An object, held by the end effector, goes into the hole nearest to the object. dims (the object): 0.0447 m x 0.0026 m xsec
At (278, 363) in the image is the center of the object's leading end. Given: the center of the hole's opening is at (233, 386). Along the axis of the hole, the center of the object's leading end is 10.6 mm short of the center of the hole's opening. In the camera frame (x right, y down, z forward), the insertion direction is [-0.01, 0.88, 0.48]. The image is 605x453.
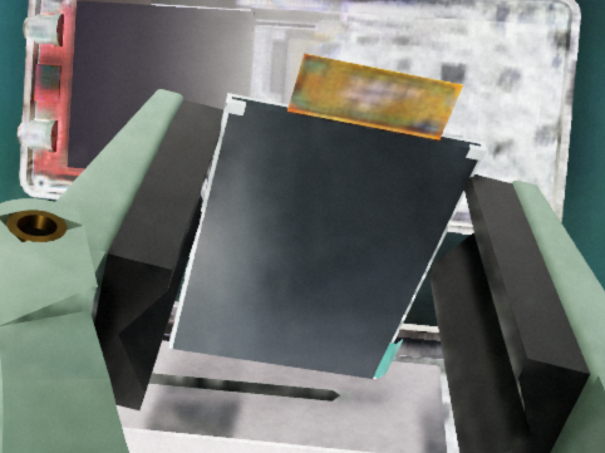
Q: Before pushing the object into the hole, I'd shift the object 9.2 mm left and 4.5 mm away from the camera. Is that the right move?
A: Not yet. Swing the object's tail end 11° left and 9° away from the camera, pivoting on its leading end. Twist it 7° clockwise, as seen from its tail end. Then make that move, and push it straight in.
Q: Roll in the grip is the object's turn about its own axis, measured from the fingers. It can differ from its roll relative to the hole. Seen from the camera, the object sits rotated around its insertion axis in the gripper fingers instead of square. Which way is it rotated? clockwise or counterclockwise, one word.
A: counterclockwise
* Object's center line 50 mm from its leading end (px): (343, 174)
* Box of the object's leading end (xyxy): [168, 344, 384, 381]
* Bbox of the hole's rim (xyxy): [129, 372, 340, 400]
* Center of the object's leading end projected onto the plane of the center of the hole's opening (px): (277, 401)
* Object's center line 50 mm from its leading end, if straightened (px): (283, 143)
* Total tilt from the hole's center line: 14°
